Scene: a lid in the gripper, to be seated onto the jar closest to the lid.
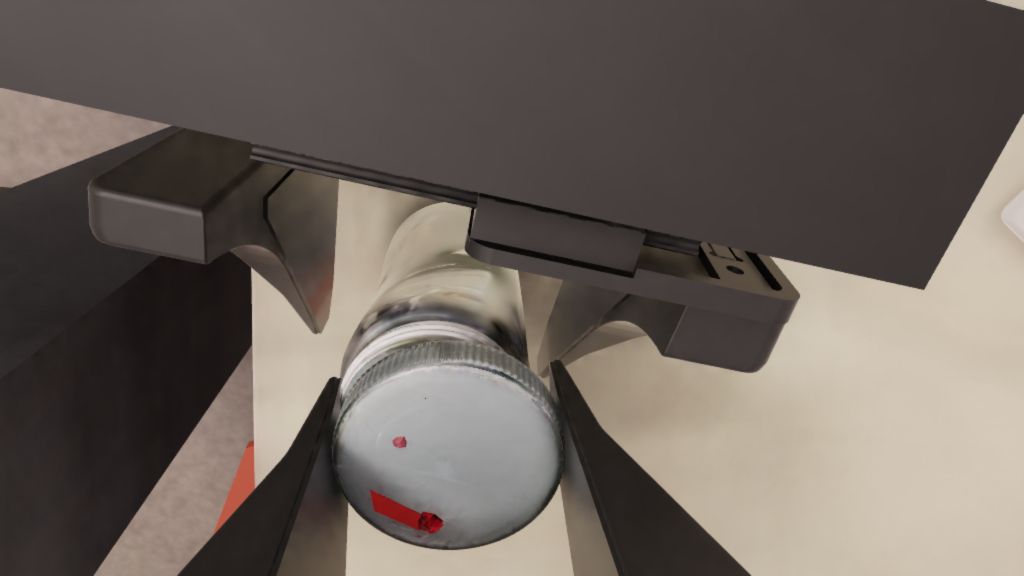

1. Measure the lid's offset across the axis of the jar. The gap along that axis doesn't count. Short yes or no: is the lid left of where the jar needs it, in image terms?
No
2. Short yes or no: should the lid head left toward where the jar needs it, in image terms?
Yes
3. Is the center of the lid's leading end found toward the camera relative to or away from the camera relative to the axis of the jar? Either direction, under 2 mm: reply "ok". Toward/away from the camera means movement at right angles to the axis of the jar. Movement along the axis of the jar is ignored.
ok
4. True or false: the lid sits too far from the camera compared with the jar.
True
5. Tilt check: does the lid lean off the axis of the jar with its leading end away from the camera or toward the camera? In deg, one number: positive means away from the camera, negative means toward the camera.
-2
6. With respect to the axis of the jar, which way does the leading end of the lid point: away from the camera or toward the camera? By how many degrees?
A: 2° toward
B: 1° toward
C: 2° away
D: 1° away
A
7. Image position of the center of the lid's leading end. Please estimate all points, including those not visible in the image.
(451, 436)
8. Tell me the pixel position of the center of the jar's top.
(431, 422)
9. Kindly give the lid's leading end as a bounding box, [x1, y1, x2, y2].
[339, 338, 562, 521]
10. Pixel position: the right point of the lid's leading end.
(560, 445)
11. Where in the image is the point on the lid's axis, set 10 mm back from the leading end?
(449, 463)
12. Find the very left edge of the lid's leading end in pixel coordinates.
(338, 426)
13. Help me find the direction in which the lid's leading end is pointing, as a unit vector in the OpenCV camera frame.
[-0.03, -0.41, 0.91]
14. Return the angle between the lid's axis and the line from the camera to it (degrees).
37°
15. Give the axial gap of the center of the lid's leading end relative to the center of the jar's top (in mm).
4 mm
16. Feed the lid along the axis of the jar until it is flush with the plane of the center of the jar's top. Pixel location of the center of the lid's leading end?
(452, 427)
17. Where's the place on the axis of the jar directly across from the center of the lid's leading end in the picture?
(430, 431)
